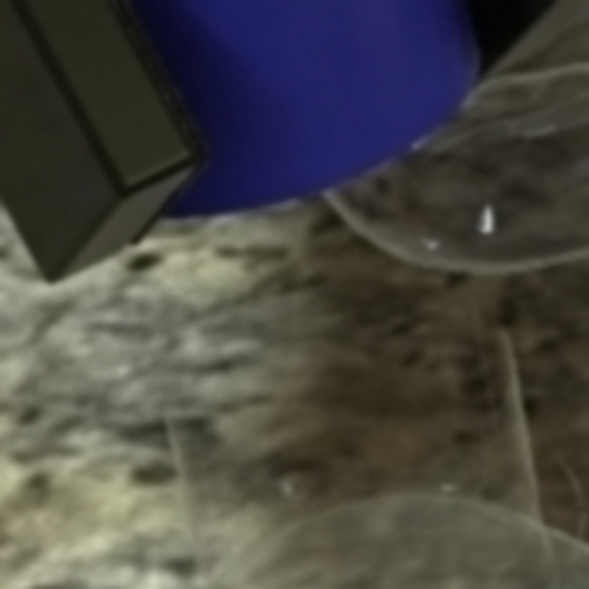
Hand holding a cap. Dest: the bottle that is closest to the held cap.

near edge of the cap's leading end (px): x=279, y=208
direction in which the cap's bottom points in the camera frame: [0.24, 0.81, 0.54]
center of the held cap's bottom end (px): x=262, y=111
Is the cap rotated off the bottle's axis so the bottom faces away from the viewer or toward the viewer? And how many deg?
7 deg toward
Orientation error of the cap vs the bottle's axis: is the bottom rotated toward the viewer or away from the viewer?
toward
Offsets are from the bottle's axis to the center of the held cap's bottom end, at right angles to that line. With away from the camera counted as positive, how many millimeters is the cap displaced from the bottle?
4 mm
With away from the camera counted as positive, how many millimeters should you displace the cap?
-4 mm
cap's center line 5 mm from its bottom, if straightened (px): x=250, y=51
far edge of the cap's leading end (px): x=246, y=21
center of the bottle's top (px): x=338, y=382
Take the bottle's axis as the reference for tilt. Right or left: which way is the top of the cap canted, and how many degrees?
Left, 3 degrees
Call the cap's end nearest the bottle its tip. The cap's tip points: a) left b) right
b
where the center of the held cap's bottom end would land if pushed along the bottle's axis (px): x=311, y=357
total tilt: 8 deg
